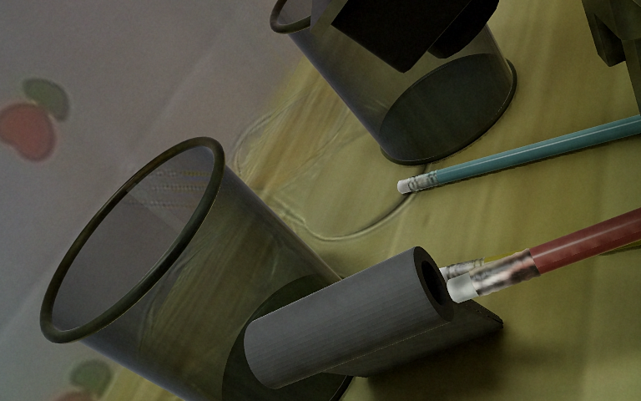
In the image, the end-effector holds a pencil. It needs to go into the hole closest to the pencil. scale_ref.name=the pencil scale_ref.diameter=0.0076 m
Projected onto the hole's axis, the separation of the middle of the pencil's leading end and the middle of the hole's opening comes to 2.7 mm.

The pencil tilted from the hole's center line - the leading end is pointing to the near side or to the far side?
near side

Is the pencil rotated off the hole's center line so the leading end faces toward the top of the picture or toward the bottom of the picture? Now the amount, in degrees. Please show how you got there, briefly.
Leading end at (450, 292)
30 mm back along its center line: (563, 251)
If it were straight, that would be at (560, 247)
The difference has a component of 5.0 px toward the bottom of the picture
At about 4.2 px/mm, that's 5.0 / 4.2 = 1.2 mm
Its back end leans asin(1.2 / 30) = 2° that way, so its leading end points toward the top of the picture
So: up, 2 deg

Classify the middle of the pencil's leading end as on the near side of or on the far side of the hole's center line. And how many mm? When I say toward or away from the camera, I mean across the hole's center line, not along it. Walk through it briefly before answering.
Leading end at (450, 292), hole at (434, 283)
Gap along the axis ≈ 2.7 mm
Pushed straight in, it lands at (441, 295)
Its miss has a component of 1.7 px to the far side
Scale that way ≈ 1.06 px/mm
Offset = 1.7 / 1.06 = 1.6 mm
So: far side, 1.6 mm

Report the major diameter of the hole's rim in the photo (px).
51 px

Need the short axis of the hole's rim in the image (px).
14 px

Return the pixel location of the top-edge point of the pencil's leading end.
(446, 280)

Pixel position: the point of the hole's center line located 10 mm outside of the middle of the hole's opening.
(468, 268)

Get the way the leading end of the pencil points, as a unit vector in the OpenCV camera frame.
[-0.84, 0.40, 0.36]
